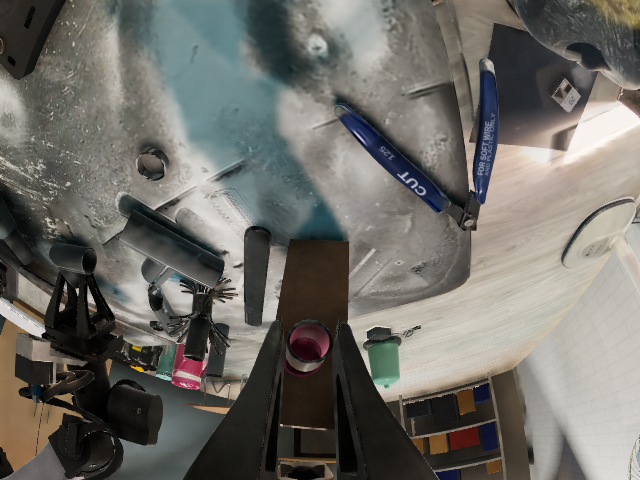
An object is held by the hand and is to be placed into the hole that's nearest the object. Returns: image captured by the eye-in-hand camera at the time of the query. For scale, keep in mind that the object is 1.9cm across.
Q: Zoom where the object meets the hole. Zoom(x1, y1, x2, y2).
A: zoom(260, 310, 370, 420)
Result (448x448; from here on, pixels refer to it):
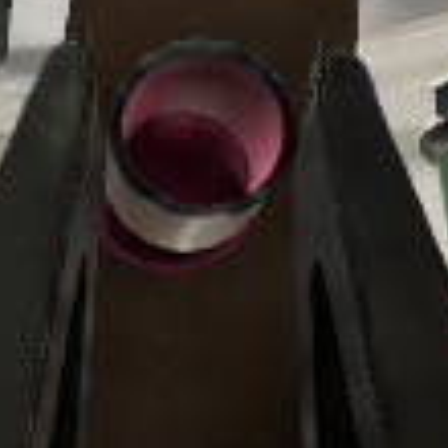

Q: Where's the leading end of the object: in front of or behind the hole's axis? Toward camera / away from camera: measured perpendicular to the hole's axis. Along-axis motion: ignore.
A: in front

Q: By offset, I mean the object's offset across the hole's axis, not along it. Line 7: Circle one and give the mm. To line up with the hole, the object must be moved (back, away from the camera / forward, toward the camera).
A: Back, away from the camera, 6.7 mm

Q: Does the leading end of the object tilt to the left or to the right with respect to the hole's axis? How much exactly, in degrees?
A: 7° left

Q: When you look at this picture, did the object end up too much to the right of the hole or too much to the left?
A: right

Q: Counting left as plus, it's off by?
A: -2.0 mm

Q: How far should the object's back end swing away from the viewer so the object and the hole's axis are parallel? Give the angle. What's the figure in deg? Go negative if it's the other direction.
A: 8

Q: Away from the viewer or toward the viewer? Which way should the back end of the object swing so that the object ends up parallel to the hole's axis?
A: away
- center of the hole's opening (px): [170, 189]
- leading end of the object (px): [183, 175]
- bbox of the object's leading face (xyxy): [104, 101, 261, 251]
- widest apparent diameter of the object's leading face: 157 px
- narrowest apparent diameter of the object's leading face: 149 px
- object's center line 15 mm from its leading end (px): [194, 147]
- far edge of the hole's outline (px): [153, 120]
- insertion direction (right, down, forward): [0.02, 0.65, 0.76]
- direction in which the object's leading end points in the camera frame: [-0.13, 0.57, 0.81]
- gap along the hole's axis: 25.9 mm
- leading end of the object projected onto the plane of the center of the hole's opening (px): [195, 228]
